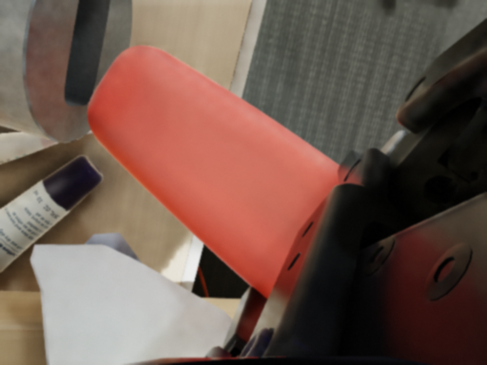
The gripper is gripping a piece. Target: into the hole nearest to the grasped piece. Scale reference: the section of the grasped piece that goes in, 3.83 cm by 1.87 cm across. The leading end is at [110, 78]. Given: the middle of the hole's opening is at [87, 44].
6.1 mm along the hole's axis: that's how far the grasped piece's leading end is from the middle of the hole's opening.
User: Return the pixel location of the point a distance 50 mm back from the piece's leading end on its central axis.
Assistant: [225, 169]
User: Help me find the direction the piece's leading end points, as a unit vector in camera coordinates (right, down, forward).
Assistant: [-0.76, -0.60, 0.23]
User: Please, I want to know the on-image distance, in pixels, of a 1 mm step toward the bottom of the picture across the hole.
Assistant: 3.3
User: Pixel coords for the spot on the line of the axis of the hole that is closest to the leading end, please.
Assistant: [105, 49]
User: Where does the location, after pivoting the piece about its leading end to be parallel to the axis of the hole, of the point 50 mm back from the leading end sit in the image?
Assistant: [256, 118]
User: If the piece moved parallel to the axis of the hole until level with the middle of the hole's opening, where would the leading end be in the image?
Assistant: [93, 74]
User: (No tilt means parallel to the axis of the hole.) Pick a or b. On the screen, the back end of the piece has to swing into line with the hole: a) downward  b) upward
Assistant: b
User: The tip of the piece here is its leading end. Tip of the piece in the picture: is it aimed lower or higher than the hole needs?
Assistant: higher
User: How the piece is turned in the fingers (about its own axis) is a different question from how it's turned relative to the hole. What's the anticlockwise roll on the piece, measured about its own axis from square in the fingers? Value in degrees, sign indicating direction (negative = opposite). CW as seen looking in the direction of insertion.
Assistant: -4.6
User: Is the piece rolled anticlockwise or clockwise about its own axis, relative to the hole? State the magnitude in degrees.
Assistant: Clockwise, 6.7°
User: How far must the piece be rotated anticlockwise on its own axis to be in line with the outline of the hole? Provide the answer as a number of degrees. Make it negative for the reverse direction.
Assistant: 6.7
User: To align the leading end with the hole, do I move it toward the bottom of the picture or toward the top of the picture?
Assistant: Up
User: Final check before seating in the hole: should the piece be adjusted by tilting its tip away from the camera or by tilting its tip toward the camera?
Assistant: It should be adjusted by tilting its tip 10.0° toward the camera.
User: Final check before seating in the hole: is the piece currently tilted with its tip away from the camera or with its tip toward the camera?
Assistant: It is tilted with its tip 10.0° away from the camera.
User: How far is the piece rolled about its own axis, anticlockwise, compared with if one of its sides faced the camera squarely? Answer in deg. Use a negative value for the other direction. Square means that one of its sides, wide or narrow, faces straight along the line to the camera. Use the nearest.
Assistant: 9.3
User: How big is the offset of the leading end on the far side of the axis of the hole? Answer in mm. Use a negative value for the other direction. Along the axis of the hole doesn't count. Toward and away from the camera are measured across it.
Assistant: 7.5
